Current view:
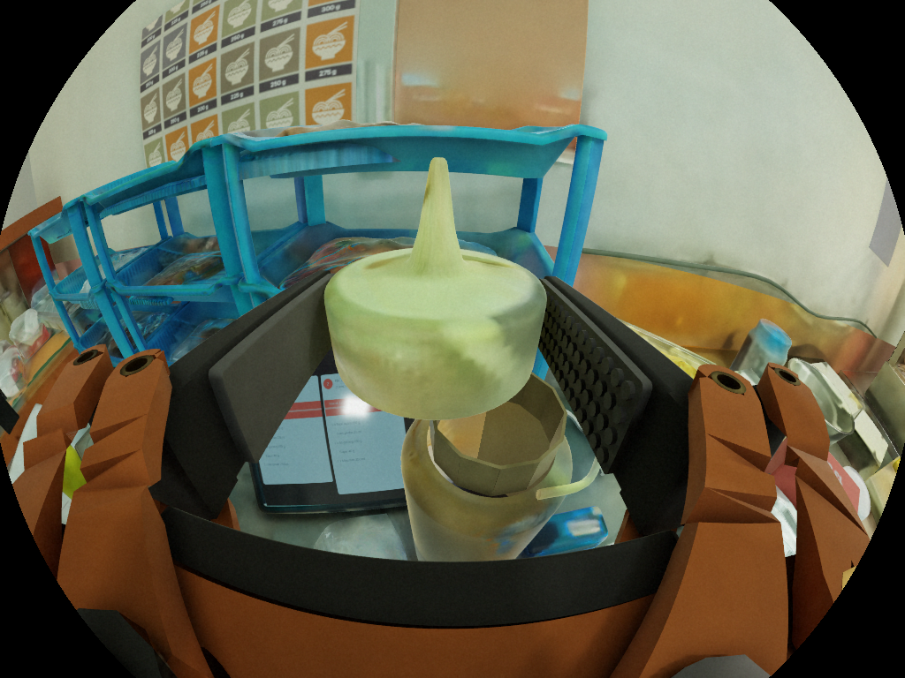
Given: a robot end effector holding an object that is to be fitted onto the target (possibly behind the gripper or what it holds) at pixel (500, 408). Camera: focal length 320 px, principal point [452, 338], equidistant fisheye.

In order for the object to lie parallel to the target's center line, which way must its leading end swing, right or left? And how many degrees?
Left, 1.0°

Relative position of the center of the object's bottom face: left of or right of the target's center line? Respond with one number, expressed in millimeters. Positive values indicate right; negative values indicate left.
-26.4

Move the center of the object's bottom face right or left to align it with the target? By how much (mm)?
Right, 26.4 mm

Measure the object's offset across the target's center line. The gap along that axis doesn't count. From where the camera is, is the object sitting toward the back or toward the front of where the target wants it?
front

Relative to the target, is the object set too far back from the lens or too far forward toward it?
Too far forward toward the lens, 7.4 mm.

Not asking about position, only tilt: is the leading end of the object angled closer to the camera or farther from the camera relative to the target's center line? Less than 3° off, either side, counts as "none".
Closer

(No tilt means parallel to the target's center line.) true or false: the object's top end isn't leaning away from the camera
false
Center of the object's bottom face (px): [434, 349]
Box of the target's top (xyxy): [429, 362, 566, 469]
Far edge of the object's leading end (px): [448, 306]
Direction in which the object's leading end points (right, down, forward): [-0.04, 0.85, 0.53]
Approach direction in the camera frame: [-0.05, 0.80, 0.60]
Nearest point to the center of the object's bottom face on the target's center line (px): [514, 345]
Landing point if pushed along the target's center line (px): [433, 414]
